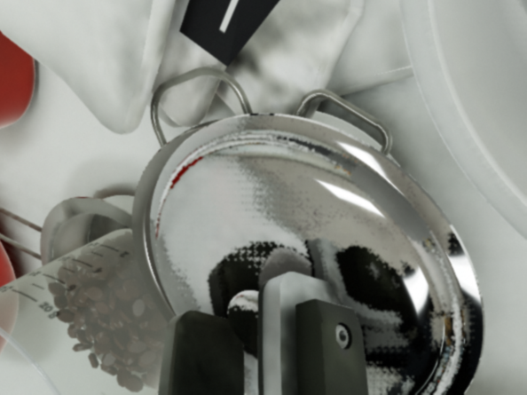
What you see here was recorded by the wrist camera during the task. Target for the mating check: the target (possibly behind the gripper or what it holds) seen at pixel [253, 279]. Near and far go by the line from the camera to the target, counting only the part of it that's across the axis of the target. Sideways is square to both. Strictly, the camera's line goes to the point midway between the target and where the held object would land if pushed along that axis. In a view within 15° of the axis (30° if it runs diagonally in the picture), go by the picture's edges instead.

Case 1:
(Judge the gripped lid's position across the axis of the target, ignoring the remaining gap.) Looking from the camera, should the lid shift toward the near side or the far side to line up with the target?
Far side
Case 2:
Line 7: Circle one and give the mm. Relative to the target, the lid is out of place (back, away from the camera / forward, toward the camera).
Forward, toward the camera, 17.7 mm
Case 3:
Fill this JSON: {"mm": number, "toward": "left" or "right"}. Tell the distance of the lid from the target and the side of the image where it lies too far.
{"mm": 8.9, "toward": "right"}
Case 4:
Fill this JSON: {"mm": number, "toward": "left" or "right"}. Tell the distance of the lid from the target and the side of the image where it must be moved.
{"mm": 8.9, "toward": "left"}
